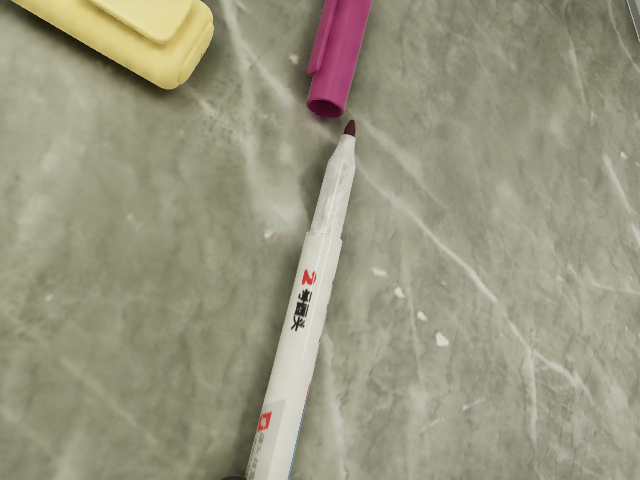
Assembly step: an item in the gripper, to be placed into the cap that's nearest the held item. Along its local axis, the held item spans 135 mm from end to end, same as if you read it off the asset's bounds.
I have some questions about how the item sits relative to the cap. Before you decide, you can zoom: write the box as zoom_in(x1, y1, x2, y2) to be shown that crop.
zoom_in(250, 80, 400, 230)
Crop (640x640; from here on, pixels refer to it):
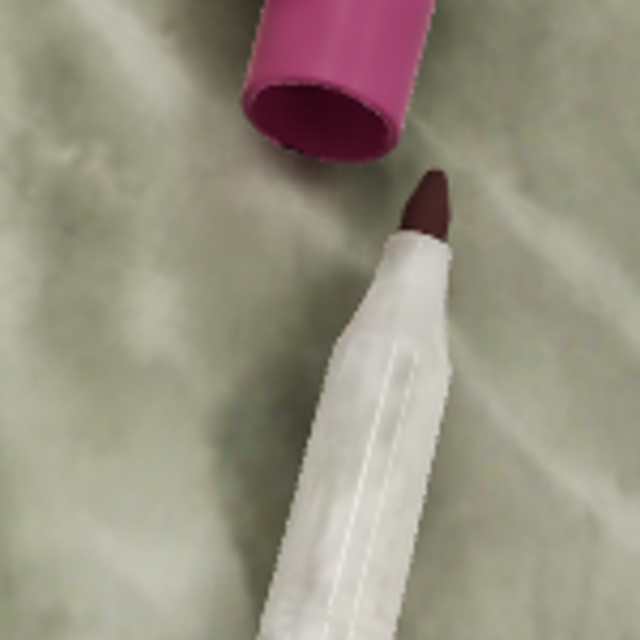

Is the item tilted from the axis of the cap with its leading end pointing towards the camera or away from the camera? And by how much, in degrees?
away, 1°

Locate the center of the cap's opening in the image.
(319, 122)

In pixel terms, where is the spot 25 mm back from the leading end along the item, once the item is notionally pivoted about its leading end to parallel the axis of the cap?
(354, 521)

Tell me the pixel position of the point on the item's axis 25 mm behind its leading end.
(353, 520)

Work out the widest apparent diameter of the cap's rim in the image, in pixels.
142 px

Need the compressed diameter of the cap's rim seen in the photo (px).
67 px

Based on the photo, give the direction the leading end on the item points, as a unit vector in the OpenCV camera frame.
[0.23, -0.96, 0.18]

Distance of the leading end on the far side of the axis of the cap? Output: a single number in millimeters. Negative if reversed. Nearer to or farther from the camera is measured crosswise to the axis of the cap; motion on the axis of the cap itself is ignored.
1.7

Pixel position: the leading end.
(437, 170)

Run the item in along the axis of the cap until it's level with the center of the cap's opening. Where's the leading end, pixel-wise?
(438, 165)
